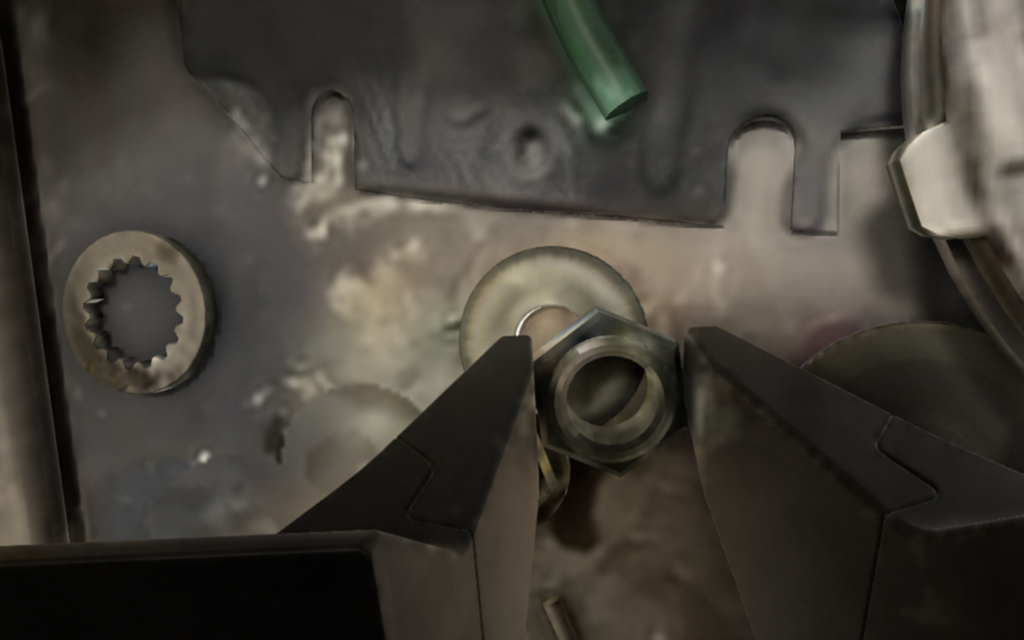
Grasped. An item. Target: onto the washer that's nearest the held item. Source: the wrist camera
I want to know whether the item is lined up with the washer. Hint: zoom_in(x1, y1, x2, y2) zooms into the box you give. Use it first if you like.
zoom_in(360, 90, 860, 590)
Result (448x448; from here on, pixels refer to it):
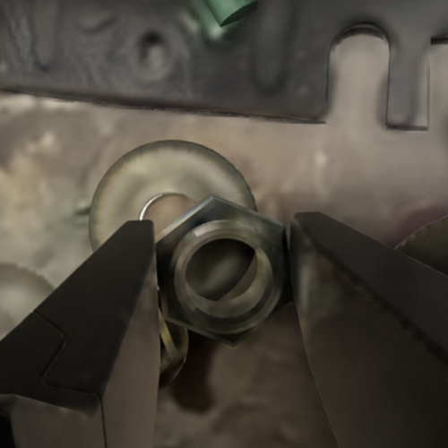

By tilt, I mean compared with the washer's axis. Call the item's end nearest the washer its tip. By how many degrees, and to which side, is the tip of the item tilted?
11° to the left

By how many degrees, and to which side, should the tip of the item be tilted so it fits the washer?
11° to the right

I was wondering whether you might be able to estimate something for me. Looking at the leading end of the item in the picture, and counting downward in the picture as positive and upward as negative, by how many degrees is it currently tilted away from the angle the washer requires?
-3°

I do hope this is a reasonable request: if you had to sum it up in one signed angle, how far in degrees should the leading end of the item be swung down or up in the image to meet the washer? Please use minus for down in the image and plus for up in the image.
-3°

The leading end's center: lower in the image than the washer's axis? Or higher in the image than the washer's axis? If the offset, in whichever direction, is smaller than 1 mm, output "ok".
Lower

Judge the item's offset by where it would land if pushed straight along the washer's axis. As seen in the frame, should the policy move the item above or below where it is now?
Above

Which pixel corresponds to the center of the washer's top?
[171, 226]

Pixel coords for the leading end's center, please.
[220, 264]

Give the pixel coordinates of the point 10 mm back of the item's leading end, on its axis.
[225, 278]

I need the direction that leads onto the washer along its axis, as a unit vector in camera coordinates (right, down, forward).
[0.22, -0.07, 0.97]

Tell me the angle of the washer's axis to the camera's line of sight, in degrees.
12

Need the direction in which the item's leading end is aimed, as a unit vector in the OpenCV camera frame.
[0.03, -0.13, 0.99]

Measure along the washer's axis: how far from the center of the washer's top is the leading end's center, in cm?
Hard to tell when looking along the axis: probably 0.00 to 1.10 cm. A look from the side would help.

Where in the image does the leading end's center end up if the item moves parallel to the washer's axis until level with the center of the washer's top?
[223, 260]
